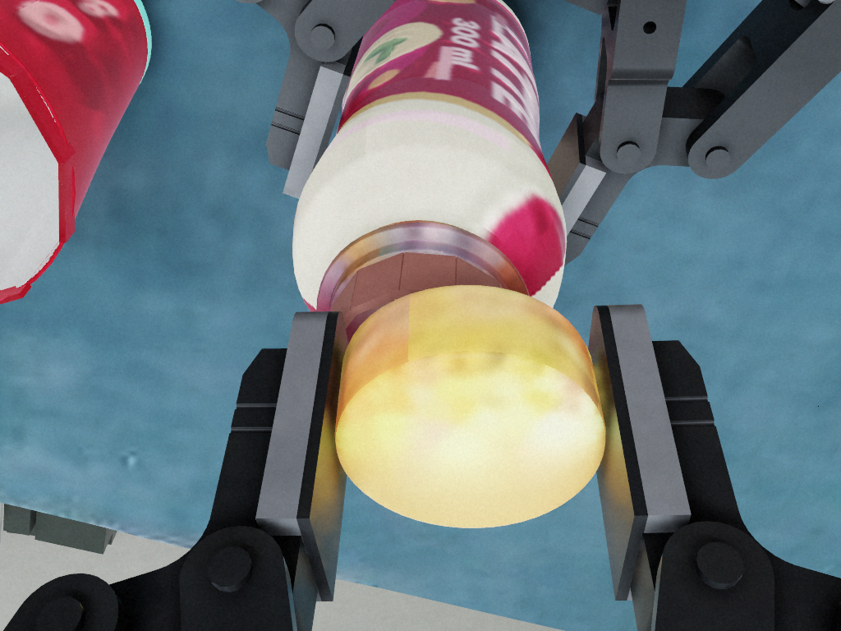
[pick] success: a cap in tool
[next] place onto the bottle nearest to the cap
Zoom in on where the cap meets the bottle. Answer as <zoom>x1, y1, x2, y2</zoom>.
<zoom>190, 10, 700, 520</zoom>
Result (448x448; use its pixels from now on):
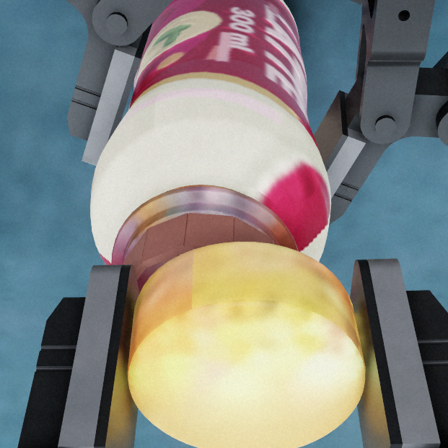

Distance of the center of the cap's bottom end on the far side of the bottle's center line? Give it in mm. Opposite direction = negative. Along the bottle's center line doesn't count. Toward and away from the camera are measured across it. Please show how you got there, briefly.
Leading end at (242, 320), bottle at (203, 321)
Gap along the axis ≈ 4.5 mm
Pushed straight on, it lands at (241, 305)
Its miss has a component of 16.4 px nearer to the camera
Scale that way ≈ 4.41 px/mm
Offset = 16.4 / 4.41 = 3.7 mm
Answer: -3.7

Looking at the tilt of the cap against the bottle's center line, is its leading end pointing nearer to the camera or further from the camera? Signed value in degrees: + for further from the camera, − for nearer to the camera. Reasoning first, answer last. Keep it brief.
If it were straight, the cap would be seen about 36° from end-on
It's seen about 44° from end-on
Its rear end leans 44 - 36 = 8° further from the camera, so its leading end points nearer to the camera
Answer: -8

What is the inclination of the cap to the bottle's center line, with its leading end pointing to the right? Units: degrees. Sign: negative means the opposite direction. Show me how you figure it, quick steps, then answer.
Leading end at (242, 320)
10 mm back along its center line: (242, 361)
If it were straight, that would be at (242, 355)
The difference has a component of 0.3 px to the right
At about 5.99 px/mm, that's 0.3 / 5.99 = 0.1 mm
Its rear end leans asin(0.1 / 10) = 1° that way, so its leading end points to the left
Answer: -1
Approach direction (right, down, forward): [0.03, -0.54, 0.84]
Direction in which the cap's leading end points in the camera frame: [0.03, -0.64, 0.77]
